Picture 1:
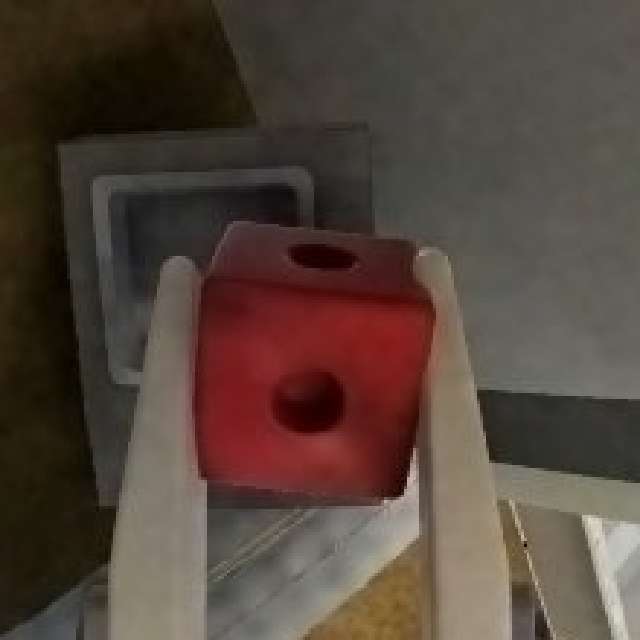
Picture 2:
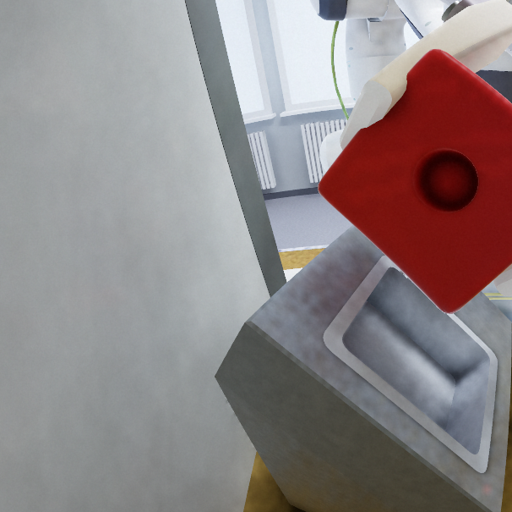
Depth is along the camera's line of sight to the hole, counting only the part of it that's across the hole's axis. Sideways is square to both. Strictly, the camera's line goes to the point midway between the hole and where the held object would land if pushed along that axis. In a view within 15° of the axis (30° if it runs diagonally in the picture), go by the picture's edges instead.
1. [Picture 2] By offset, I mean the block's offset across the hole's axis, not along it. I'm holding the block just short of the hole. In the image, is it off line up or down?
up
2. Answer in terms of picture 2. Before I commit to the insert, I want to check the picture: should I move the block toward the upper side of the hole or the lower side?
Move it toward the lower side in the picture.
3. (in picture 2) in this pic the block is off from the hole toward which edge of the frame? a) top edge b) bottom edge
a
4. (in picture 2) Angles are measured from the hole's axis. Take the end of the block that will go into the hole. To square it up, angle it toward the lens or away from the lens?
Away from the lens
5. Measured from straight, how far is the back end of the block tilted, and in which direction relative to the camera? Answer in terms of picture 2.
5°, away from the camera
